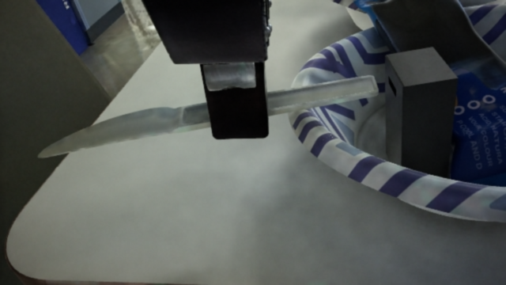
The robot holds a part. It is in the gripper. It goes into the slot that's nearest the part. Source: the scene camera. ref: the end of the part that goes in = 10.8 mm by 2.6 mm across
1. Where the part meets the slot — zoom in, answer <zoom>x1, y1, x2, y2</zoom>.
<zoom>260, 30, 420, 190</zoom>
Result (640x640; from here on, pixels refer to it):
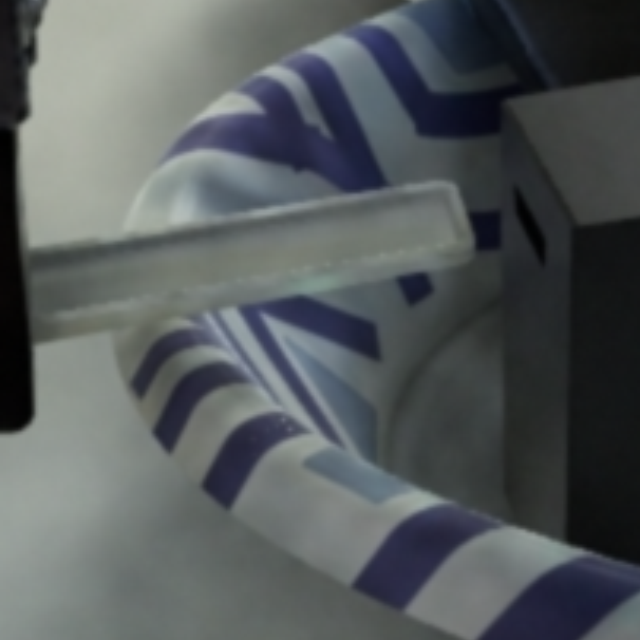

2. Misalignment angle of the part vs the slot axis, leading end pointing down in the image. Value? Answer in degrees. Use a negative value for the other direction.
-1.4

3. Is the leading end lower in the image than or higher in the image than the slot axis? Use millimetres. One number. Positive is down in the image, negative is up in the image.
-1.4

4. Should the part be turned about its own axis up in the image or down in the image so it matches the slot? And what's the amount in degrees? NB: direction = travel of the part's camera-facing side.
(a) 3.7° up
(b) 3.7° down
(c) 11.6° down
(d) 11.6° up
d
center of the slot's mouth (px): [529, 225]
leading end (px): [466, 220]
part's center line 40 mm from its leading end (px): [51, 298]
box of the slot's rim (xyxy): [514, 185, 545, 266]
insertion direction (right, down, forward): [0.98, -0.15, -0.12]
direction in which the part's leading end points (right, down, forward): [0.97, -0.17, -0.15]
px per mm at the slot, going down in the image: 10.6
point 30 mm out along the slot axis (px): [213, 276]
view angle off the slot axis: 77.7°
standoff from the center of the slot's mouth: 5.9 mm
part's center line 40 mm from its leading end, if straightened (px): [49, 288]
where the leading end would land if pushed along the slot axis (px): [529, 210]
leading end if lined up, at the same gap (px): [466, 235]
